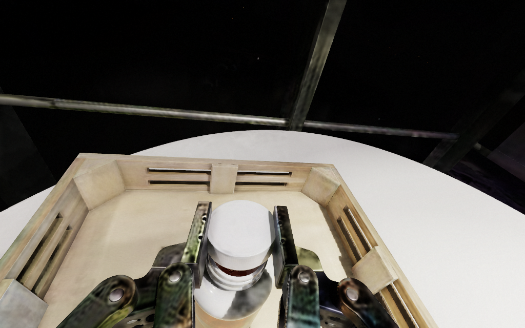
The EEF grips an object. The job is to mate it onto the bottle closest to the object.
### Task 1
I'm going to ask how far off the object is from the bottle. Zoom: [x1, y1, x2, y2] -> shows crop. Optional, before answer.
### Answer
[160, 190, 280, 310]
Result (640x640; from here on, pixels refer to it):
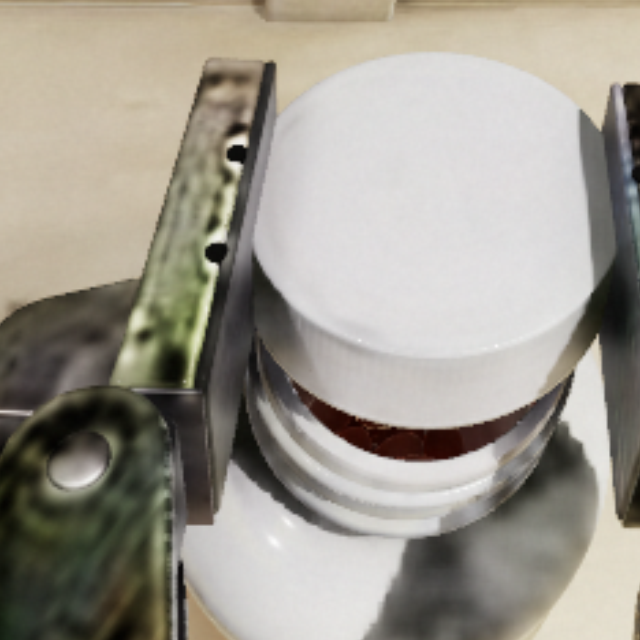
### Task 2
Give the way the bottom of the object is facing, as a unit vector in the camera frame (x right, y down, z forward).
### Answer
[-0.11, 0.83, 0.54]
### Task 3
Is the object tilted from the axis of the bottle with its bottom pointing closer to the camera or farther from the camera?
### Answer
closer
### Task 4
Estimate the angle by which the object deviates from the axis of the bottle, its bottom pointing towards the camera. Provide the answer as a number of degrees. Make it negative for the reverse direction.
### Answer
6
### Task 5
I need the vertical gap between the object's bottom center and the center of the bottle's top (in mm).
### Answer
5.6
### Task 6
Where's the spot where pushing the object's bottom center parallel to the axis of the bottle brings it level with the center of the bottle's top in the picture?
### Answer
(425, 279)
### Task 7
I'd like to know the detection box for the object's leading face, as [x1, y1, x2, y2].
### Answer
[244, 118, 612, 430]
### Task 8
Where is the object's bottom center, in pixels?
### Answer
(432, 253)
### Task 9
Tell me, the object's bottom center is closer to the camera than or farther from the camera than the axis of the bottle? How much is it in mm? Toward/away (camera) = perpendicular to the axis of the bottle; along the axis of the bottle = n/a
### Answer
3.6 mm farther
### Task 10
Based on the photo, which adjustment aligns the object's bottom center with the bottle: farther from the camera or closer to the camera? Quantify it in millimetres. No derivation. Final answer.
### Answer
3.6 mm closer
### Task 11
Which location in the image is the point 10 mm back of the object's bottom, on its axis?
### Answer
(437, 192)
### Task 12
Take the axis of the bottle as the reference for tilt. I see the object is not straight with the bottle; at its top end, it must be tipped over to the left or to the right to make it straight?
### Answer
It must be tipped to the right.
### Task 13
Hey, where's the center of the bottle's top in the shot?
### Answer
(420, 309)
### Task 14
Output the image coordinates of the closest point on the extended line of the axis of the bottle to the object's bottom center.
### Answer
(427, 283)
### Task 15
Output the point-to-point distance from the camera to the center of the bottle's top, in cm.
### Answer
13.4 cm
